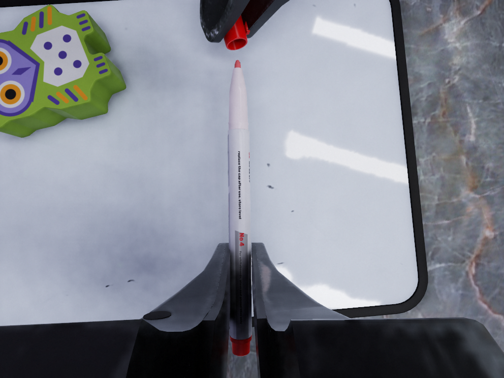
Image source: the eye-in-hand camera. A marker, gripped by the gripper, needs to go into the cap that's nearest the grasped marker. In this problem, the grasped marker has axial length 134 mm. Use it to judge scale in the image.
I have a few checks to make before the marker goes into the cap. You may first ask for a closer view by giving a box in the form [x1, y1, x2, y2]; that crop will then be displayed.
[180, 0, 290, 110]
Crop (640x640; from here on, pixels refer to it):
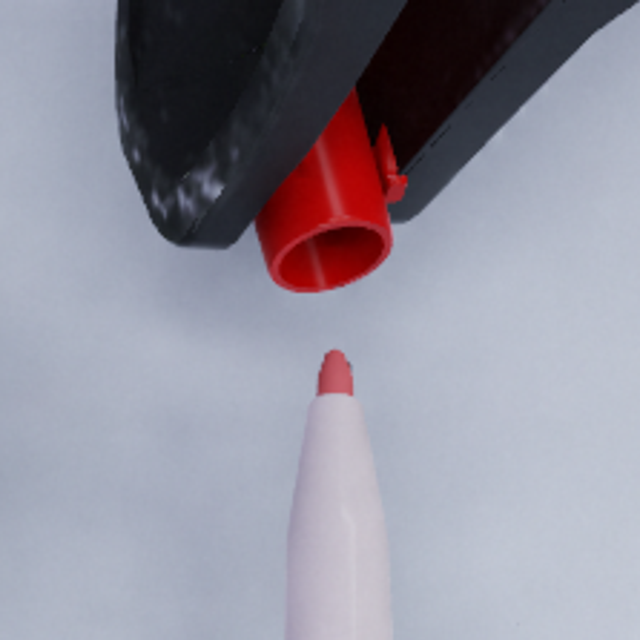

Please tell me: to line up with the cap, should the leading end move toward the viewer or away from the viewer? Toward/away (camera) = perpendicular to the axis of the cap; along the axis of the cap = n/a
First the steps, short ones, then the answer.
Leading end at (335, 351), cap at (331, 258)
Gap along the axis ≈ 8.6 mm
Pushed straight in, it lands at (307, 246)
Its miss has a component of 18.2 px toward the viewer
Scale that way ≈ 6.35 px/mm
Offset = 18.2 / 6.35 = 2.9 mm
Answer: Away

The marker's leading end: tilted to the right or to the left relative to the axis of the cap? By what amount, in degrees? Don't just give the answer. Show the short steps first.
Leading end at (335, 351)
20 mm back along its center line: (338, 603)
If it were straight, that would be at (401, 593)
The difference has a component of 63.2 px to the left
At about 12.7 px/mm, that's 63.2 / 12.7 = 5.0 mm
Its tail end leans asin(5.0 / 20) = 14° that way, so its leading end points to the right
Answer: Right, 14 degrees
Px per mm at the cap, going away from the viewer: 6.2
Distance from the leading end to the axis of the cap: 3.3 mm
